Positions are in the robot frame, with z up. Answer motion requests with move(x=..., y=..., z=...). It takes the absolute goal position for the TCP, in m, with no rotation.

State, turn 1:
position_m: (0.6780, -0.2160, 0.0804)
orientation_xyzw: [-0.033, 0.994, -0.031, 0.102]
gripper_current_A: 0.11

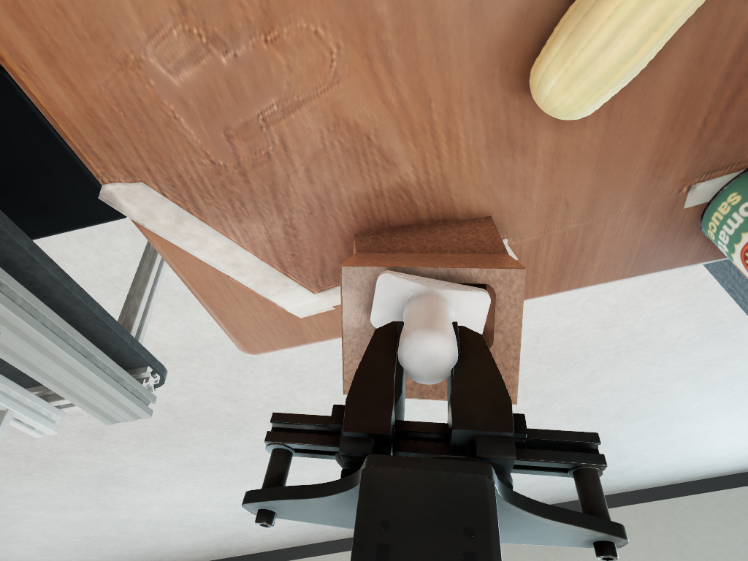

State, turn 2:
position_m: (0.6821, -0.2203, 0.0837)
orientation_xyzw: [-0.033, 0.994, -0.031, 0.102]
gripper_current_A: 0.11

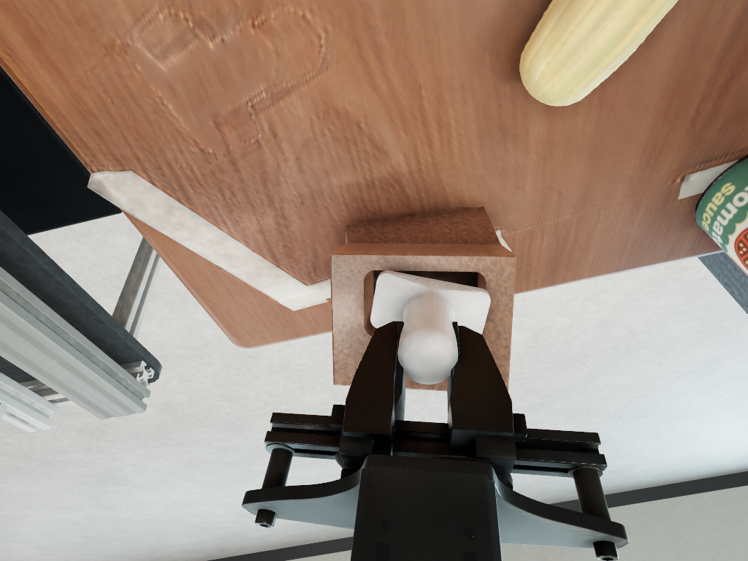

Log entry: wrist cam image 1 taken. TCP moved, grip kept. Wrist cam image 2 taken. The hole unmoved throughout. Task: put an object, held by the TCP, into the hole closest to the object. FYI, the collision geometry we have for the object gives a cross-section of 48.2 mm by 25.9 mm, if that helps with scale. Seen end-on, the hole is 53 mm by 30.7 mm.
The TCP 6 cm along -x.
move(x=0.6221, y=-0.2203, z=0.0837)

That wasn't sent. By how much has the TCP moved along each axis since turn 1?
(0.0041, -0.0043, 0.0033)
